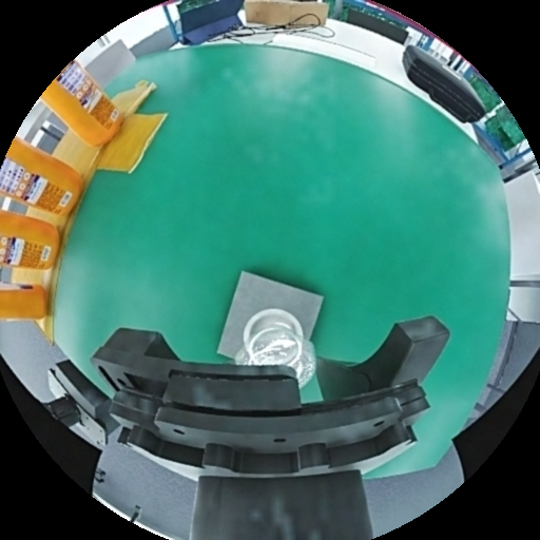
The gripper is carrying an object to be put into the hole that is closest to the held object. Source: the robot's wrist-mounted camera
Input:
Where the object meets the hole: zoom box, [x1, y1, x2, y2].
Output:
[220, 280, 330, 390]
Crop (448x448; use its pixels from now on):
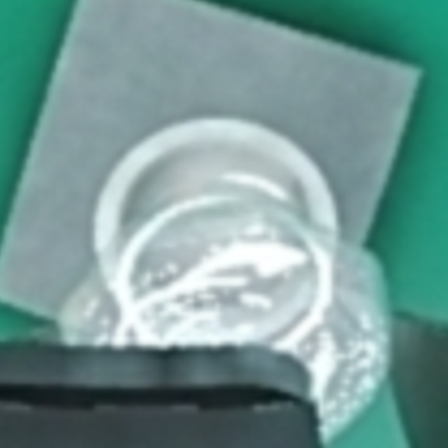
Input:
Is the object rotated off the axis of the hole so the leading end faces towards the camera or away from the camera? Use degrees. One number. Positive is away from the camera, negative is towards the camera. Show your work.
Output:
If it were straight, the object would be seen about 16° from end-on
It's seen about 33° from end-on
Its back end leans 33 - 16 = 17° away from the camera, so its leading end points towards the camera
=> -17
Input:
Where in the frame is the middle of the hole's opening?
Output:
[216, 237]
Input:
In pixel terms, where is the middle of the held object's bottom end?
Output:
[222, 252]
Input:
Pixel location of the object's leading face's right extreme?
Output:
[311, 246]
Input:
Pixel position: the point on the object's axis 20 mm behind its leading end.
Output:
[226, 302]
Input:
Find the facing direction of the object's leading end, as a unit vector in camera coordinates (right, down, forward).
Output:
[-0.02, -0.21, 0.98]
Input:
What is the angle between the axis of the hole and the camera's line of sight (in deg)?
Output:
15
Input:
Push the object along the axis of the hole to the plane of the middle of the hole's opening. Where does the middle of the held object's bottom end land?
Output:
[221, 245]
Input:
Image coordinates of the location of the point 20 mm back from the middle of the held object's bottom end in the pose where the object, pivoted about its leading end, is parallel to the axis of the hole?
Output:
[223, 278]
